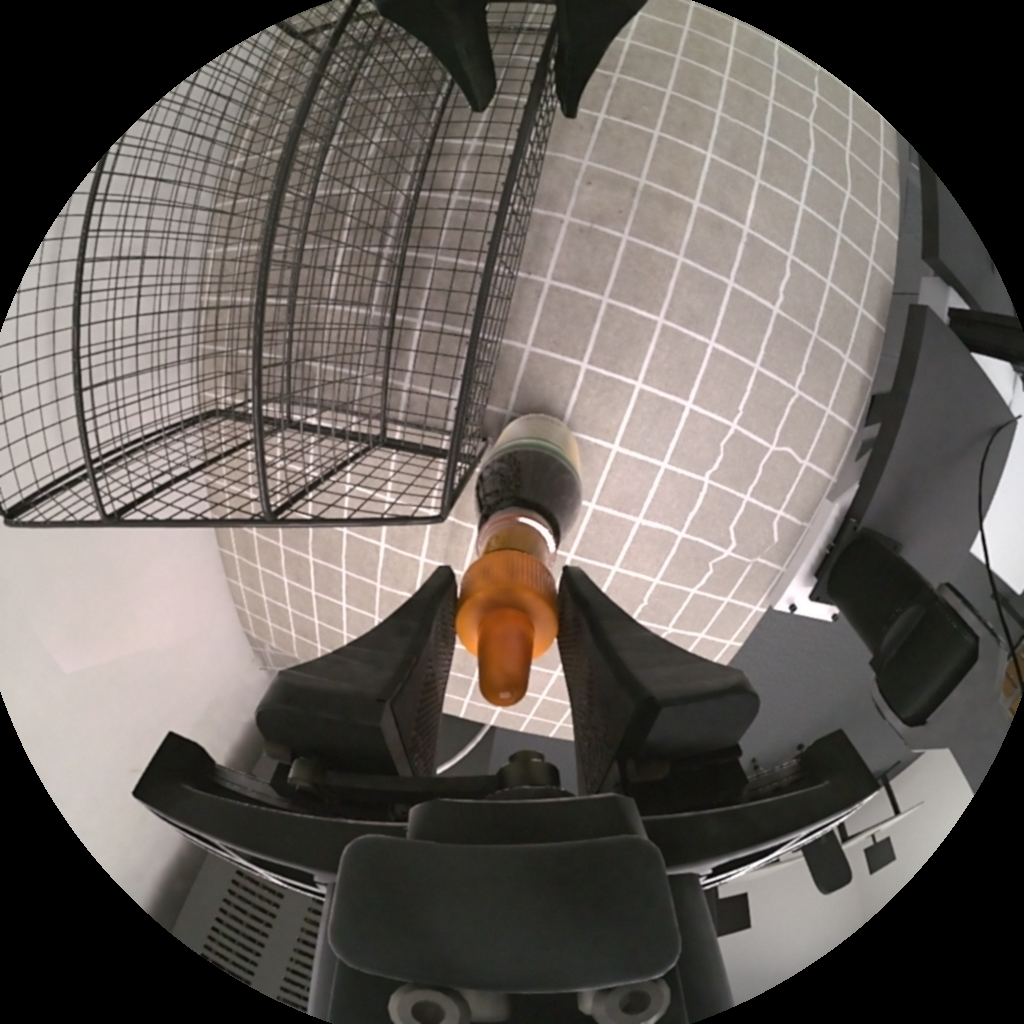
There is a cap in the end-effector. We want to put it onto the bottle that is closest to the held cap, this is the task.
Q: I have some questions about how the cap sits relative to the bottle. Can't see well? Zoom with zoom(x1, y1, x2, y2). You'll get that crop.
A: zoom(380, 500, 650, 770)
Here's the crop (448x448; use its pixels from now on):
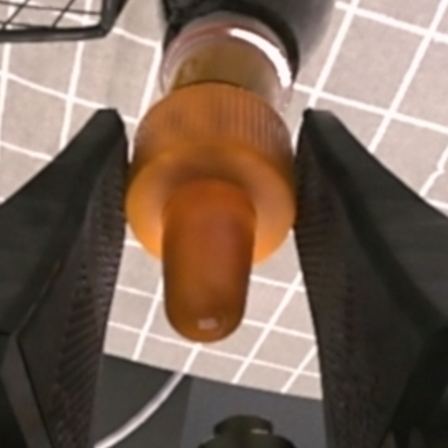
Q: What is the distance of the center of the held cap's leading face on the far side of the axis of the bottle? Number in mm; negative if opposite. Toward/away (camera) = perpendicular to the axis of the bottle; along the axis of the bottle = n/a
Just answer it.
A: 0
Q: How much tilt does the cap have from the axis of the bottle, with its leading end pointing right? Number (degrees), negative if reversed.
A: -4.5
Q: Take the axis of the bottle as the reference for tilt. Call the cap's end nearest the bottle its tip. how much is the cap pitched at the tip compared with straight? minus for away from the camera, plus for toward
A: -7.1°
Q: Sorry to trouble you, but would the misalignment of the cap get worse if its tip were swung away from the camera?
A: Yes
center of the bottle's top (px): (215, 130)
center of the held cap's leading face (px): (212, 154)
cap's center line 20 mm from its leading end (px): (208, 217)
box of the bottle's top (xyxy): [156, 79, 275, 176]
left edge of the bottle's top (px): (156, 117)
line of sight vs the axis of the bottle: 37.2°
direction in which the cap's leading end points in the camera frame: [0.02, -0.34, 0.94]
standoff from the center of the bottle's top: 8 mm
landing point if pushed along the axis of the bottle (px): (217, 130)
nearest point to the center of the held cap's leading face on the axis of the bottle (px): (209, 154)
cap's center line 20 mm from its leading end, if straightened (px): (197, 225)
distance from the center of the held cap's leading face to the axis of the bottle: 1 mm
